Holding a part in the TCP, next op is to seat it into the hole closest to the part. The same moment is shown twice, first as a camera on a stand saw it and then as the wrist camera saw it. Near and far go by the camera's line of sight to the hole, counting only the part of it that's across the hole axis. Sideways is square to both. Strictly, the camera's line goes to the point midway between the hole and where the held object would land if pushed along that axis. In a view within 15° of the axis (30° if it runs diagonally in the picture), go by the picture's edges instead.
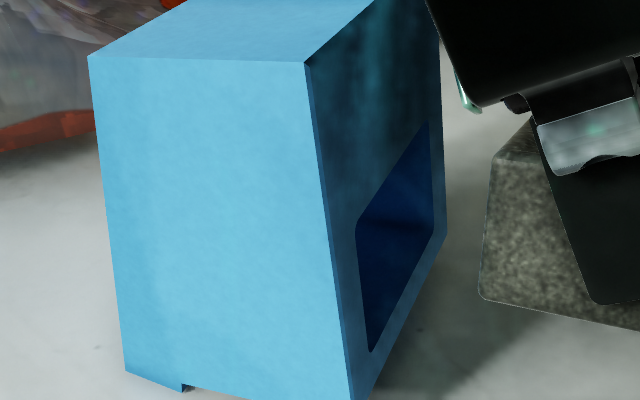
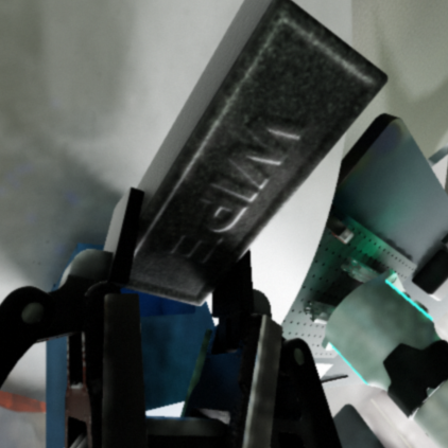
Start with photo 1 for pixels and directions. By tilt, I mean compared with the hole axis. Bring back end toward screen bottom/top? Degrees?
Toward screen top, 3°
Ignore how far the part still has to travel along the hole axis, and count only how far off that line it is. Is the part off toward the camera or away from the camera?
away from the camera
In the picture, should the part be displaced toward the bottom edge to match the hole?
Yes
